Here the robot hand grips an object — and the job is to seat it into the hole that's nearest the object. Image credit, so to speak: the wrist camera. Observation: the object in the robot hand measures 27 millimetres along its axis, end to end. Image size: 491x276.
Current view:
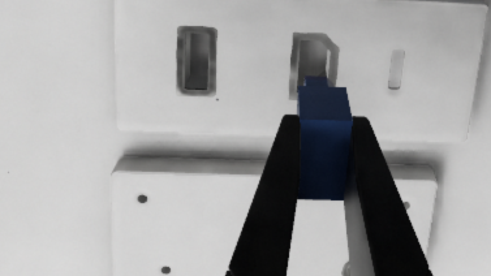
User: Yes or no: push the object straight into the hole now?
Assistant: No. Move the object 2 mm to the far side. Then guide it straight in.

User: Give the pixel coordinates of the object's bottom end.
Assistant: [317, 104]

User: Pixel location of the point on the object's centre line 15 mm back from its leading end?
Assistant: [320, 133]

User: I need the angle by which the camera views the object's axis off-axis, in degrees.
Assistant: 29

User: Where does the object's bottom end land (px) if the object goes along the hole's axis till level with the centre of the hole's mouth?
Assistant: [313, 62]

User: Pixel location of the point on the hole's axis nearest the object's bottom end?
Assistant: [317, 109]
